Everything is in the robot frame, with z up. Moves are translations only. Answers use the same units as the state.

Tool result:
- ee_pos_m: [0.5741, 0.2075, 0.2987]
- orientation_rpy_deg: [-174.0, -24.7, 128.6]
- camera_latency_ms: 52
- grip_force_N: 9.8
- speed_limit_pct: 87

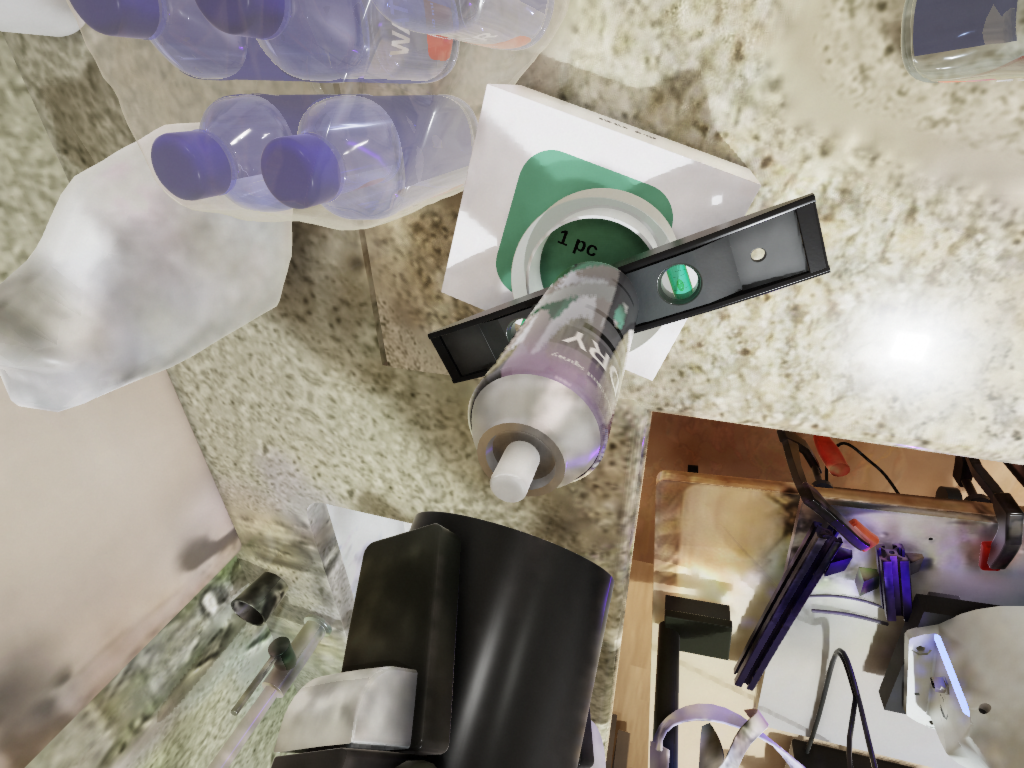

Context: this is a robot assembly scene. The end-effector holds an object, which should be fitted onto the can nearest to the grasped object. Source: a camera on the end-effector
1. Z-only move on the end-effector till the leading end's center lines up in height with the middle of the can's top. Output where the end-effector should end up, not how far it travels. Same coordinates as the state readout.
[0.5741, 0.2075, 0.2732]

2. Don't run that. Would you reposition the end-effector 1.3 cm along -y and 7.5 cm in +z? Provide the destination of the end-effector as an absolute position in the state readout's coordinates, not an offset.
[0.5741, 0.1945, 0.3737]
